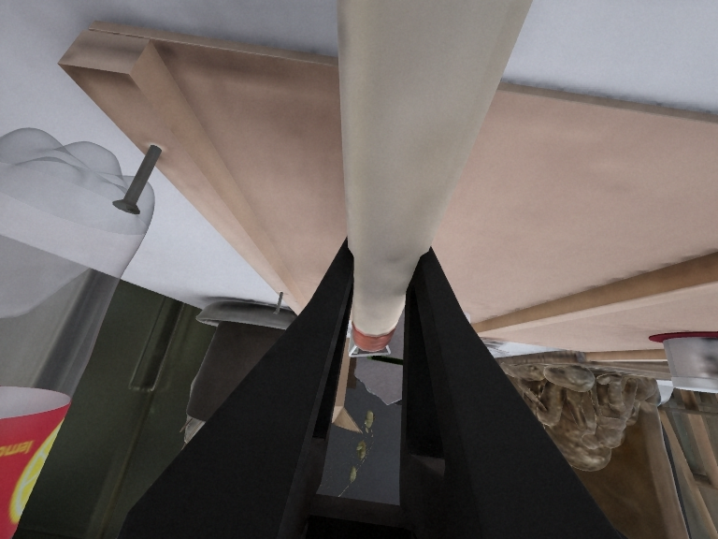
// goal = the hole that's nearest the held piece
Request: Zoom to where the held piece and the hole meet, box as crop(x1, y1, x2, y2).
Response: crop(290, 250, 460, 420)
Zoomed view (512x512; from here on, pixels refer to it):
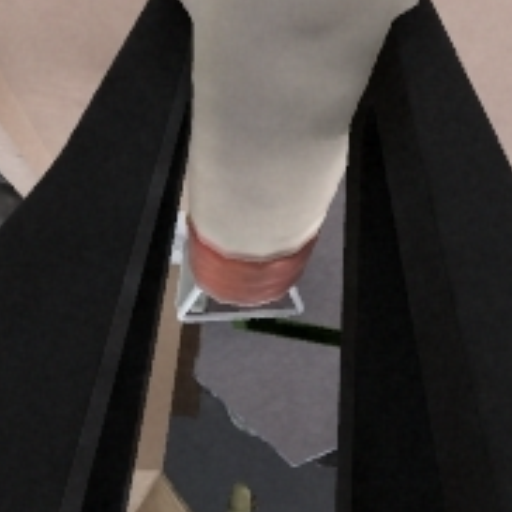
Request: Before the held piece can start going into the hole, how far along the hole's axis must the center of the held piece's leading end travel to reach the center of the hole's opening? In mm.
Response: Can't tell exactly from nearly end-on: roughly 0 to 23 mm. A side view would help.
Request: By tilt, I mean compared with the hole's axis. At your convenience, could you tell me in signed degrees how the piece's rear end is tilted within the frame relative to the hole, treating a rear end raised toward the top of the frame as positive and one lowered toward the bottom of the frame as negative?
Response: +10°
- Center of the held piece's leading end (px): [238, 316]
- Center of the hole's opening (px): [310, 333]
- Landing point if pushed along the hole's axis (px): [238, 316]
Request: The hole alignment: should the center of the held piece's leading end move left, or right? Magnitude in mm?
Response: Right, 19.7 mm
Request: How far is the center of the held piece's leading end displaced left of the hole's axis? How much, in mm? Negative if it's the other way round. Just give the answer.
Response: +19.7
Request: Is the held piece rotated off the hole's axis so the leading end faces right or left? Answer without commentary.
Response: Right
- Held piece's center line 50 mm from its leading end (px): [248, 267]
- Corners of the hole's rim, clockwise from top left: [246, 313], [375, 337], [374, 352], [244, 328]
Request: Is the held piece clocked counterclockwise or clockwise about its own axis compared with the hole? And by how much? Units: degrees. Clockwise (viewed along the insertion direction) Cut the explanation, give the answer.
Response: Counterclockwise, 13°
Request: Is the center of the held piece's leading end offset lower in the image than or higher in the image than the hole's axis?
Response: Higher
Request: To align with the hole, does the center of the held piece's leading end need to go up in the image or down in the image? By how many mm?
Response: Down, 4.3 mm
